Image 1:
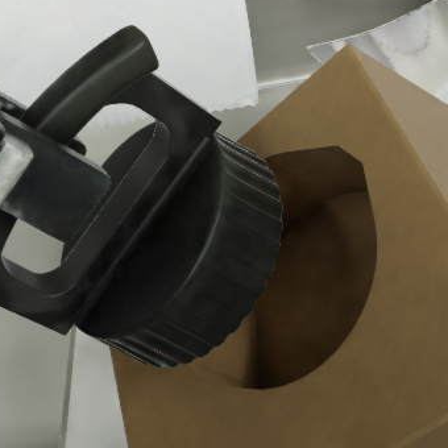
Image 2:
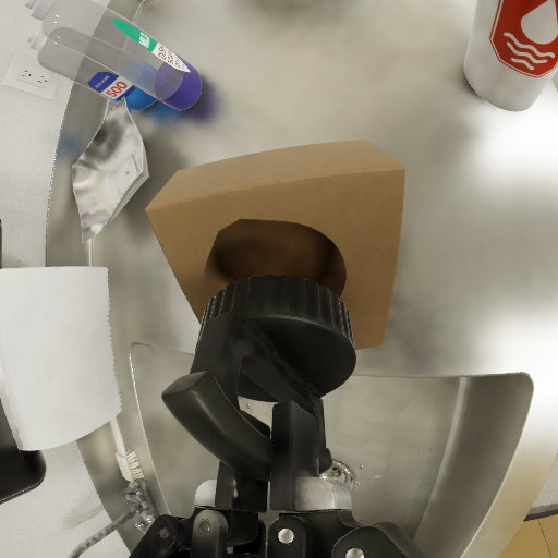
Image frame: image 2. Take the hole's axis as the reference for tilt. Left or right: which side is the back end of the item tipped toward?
Left
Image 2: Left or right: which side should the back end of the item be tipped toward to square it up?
Right
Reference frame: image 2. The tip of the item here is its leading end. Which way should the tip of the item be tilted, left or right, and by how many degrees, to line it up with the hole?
Left, 4 degrees
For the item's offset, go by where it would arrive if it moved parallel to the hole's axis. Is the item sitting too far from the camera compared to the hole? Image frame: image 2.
Yes
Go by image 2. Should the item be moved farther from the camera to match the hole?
No
